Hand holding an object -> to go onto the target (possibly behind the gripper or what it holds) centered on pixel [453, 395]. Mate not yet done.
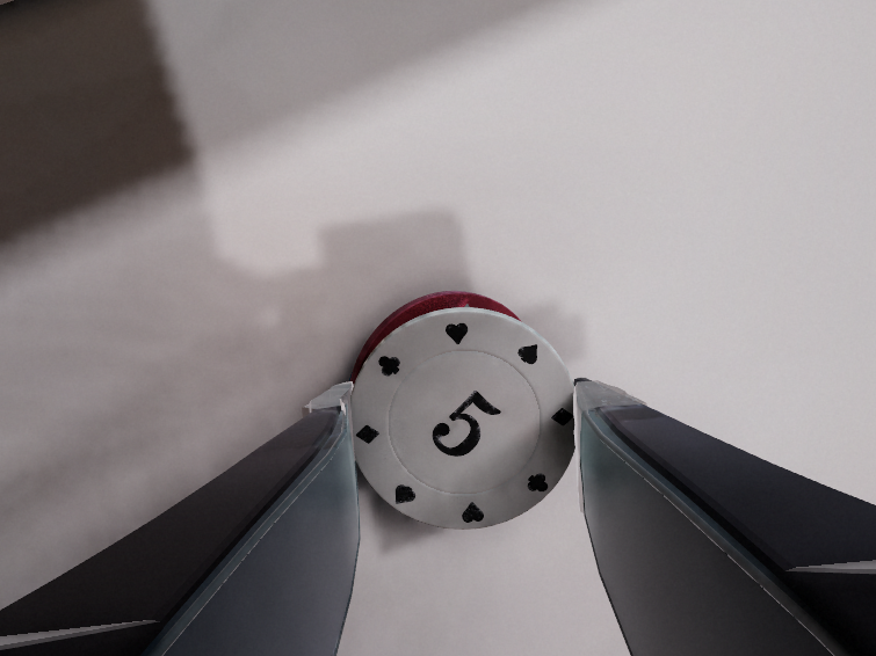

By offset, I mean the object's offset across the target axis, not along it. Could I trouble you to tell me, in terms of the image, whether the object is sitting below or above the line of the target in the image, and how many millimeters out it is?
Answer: Below, 1 mm
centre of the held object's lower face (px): (464, 417)
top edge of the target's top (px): (453, 291)
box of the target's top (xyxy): [351, 292, 542, 493]
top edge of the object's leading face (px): (463, 306)
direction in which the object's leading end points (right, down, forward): [-0.02, -0.18, 0.98]
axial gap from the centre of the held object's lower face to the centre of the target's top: 10 mm
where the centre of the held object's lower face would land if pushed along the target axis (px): (442, 400)
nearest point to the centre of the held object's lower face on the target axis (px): (476, 411)
